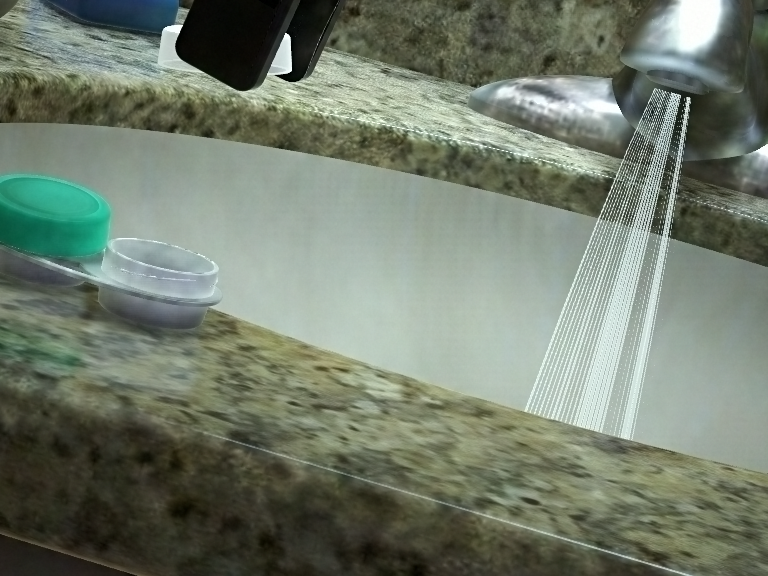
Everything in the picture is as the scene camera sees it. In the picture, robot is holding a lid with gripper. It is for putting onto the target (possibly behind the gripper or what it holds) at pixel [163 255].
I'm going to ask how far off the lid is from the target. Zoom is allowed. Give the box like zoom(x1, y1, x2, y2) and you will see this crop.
zoom(70, 0, 400, 330)
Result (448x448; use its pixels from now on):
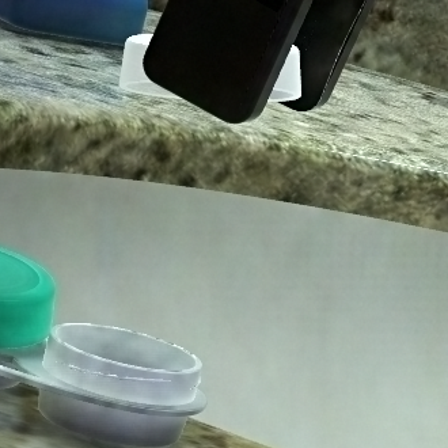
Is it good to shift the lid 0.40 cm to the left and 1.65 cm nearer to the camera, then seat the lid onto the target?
No. Swing the lid's tail end 10° to the right and 4° nearer to the camera, pivoting on its lower end. Then make that move, and slide it straight on.
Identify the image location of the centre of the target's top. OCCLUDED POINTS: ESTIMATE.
(126,347)
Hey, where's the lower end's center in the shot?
(210,92)
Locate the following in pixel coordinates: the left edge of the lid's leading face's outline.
(118,86)
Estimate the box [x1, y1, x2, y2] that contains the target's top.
[49, 322, 202, 371]
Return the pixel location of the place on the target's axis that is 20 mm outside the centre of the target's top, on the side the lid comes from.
(152,236)
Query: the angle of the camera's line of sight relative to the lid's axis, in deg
84°
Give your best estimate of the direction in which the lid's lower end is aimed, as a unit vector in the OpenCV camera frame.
[-0.06, 0.98, 0.17]
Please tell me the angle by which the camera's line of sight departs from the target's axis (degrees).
77°
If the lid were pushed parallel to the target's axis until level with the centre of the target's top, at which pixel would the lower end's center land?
(153,331)
